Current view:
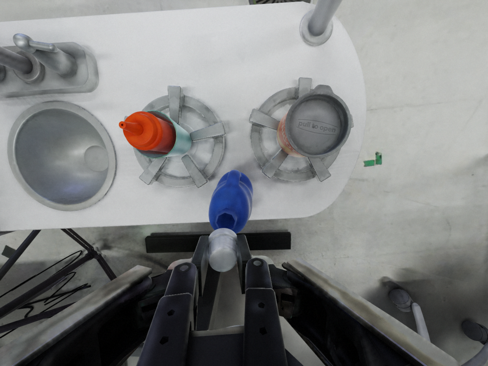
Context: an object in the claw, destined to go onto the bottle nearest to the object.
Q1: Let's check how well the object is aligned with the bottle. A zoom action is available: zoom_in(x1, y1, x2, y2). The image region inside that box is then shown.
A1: zoom_in(160, 190, 260, 290)
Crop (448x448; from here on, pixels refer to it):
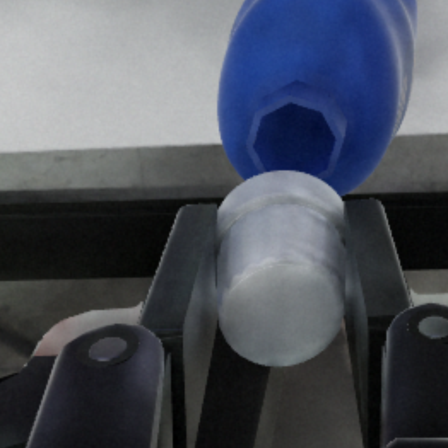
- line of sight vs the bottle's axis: 21.3 deg
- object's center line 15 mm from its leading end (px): (281, 281)
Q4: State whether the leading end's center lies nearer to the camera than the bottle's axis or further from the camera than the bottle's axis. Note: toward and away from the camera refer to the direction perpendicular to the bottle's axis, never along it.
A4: further
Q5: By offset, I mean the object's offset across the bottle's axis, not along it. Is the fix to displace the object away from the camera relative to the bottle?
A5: No
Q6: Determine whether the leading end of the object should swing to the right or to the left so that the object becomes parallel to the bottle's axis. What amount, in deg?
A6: 8.2 deg right
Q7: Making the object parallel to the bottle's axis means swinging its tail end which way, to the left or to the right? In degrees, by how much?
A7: 8.2 deg left
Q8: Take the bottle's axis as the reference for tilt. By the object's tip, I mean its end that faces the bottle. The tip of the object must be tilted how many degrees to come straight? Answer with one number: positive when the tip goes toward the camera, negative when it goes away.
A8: -2.1°
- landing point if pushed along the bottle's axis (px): (292, 195)
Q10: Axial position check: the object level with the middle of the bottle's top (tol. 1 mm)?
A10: no
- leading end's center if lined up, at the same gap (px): (284, 175)
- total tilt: 8.5 deg
